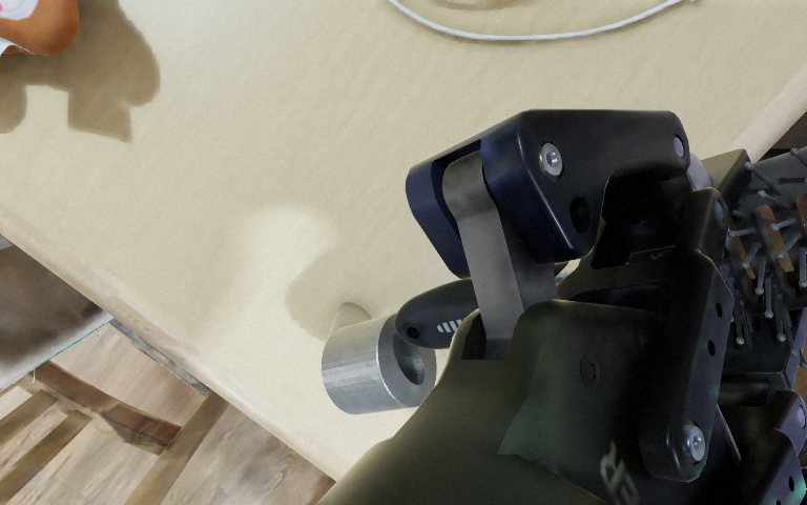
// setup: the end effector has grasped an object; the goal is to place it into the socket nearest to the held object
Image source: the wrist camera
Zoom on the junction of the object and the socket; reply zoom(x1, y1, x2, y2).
zoom(260, 220, 460, 420)
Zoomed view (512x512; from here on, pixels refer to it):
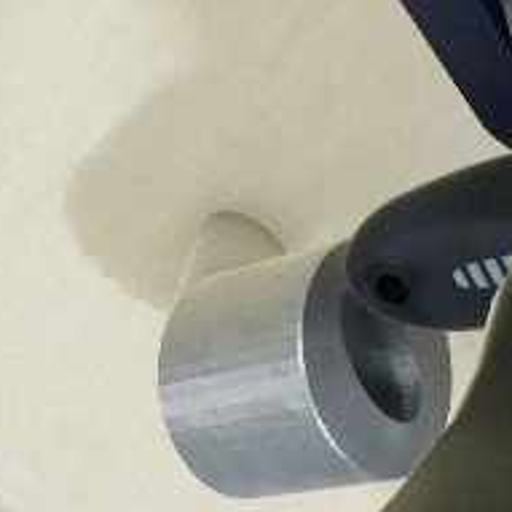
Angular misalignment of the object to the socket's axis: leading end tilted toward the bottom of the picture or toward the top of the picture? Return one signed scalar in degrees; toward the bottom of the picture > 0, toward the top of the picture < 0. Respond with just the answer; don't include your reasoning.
0
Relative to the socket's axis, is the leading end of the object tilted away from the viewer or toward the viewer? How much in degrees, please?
Away, 2°
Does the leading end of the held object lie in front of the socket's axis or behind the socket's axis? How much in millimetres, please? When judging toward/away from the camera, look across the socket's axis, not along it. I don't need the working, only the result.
In front, 6.9 mm
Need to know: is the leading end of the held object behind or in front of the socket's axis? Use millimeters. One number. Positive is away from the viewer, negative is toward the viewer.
-6.9
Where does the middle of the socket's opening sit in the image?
[381, 354]
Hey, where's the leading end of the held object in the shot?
[353, 281]
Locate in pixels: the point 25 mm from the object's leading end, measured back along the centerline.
[459, 255]
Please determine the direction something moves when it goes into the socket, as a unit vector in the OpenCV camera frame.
[-0.76, 0.28, 0.58]
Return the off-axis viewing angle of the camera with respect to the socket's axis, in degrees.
52°
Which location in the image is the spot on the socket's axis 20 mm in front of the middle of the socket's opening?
[467, 336]
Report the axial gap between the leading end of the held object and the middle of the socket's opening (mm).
2.6 mm
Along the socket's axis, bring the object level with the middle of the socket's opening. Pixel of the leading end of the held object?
[342, 284]
